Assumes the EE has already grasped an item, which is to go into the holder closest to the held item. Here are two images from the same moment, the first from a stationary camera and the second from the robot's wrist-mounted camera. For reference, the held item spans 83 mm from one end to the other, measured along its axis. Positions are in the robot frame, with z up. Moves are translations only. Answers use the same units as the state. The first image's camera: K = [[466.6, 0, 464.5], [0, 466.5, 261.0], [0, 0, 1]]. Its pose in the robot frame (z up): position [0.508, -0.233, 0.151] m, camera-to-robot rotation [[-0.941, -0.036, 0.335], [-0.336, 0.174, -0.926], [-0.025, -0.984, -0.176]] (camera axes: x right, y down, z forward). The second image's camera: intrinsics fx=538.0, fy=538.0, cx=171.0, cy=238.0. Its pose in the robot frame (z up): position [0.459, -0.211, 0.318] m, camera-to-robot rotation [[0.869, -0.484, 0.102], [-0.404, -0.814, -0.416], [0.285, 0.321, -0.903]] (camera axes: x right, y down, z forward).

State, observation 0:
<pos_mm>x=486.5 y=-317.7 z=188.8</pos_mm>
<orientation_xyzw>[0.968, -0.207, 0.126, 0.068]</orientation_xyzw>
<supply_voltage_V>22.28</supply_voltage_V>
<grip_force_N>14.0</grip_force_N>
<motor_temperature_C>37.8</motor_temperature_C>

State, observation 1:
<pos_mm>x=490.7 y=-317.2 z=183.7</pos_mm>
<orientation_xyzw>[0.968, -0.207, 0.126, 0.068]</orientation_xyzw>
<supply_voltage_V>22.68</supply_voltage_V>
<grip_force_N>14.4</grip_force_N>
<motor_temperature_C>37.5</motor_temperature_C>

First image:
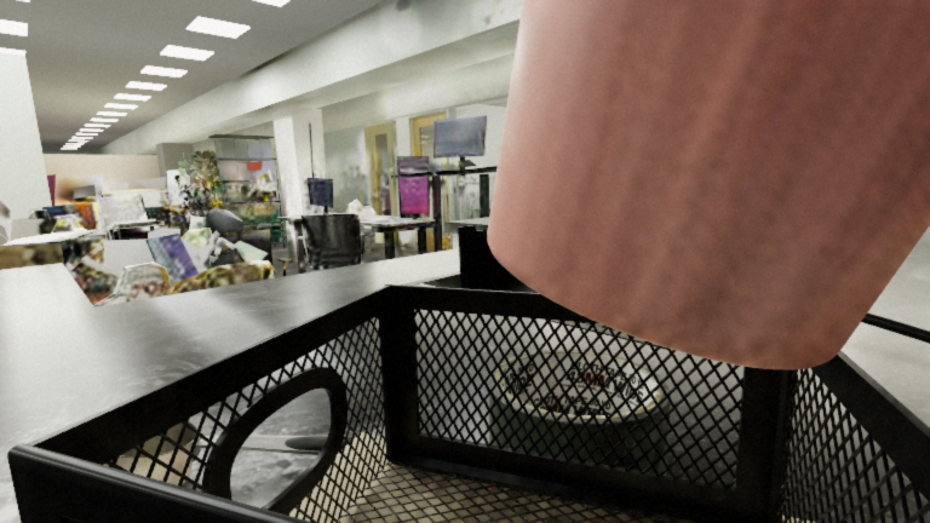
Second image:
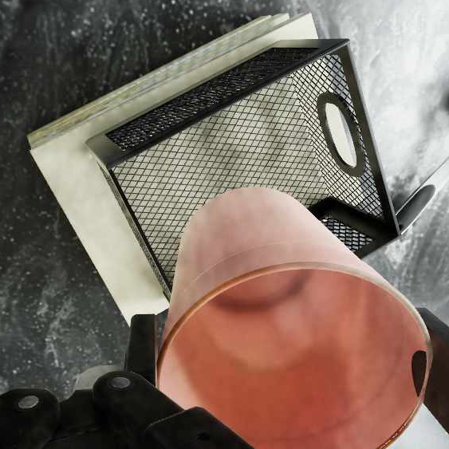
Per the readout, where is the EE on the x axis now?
490.7

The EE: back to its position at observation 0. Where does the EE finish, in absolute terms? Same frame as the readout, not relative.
x=486.5 y=-317.7 z=188.8

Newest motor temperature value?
37.5 C

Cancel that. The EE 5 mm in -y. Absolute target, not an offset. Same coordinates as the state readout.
x=490.7 y=-322.2 z=183.7
